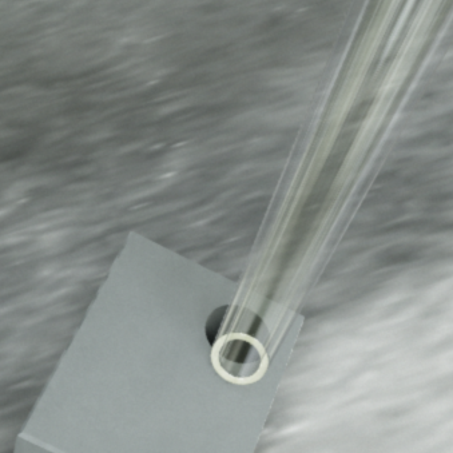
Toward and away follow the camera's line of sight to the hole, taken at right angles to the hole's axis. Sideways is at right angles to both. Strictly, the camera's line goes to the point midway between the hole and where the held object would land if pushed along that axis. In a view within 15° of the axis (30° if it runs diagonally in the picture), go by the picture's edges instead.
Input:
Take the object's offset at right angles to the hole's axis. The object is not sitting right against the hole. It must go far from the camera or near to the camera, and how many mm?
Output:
Far from the camera, by 5.2 mm.

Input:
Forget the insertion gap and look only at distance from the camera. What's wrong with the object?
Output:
Too close to the camera.

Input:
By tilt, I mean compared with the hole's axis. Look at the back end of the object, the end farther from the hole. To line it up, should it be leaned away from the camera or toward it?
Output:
Away

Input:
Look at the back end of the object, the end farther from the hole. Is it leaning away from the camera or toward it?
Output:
Toward it

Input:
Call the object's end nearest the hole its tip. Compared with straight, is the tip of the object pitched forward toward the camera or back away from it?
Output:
The tip is pitched back away from the camera.

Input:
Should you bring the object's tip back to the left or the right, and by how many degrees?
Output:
The left, 4°
